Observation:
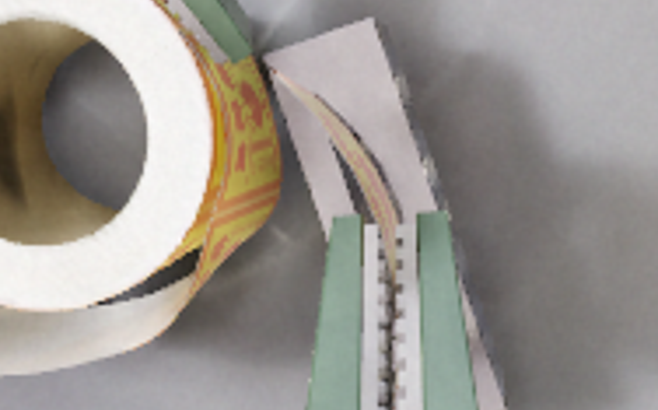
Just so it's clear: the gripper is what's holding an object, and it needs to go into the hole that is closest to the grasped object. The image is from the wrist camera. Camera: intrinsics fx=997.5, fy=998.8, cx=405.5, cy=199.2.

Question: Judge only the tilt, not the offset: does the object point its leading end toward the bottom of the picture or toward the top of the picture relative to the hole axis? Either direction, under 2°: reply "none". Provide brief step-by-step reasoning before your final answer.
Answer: Leading end at x=376, y=218
50 mm back along its center line: x=355, y=236
If it were straight, that would be at x=345, y=268
The difference has a component of 31.4 px toward the top of the picture
At about 7.12 px/mm, that's 31.4 / 7.12 = 4.4 mm
Its rear end leans asin(4.4 / 50) = 5° that way, so its leading end points toward the bottom of the picture
=> down
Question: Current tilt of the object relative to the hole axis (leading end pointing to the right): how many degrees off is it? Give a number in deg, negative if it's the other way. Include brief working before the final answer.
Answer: Leading end at x=376, y=218
50 mm back along its center line: x=355, y=236
If it were straight, that would be at x=345, y=268
The difference has a component of 10.0 px to the right
At about 7.18 px/mm, that's 10.0 / 7.18 = 1.4 mm
Its rear end leans asin(1.4 / 50) = 2° that way, so its leading end points to the left
=> -2
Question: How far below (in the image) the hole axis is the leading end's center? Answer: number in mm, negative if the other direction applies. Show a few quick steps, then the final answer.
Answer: Leading end at x=376, y=218, hole at x=379, y=212
Gap along the axis ≈ 12.0 mm
Pushed straight in, it lands at x=381, y=209
Its miss has a component of 2.6 px toward the top of the picture
Scale that way ≈ 4.95 px/mm
Offset = 2.6 / 4.95 = 0.5 mm
=> -0.5
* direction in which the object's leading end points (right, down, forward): [0.03, -0.03, 1.00]
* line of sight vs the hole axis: 9°
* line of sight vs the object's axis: 4°
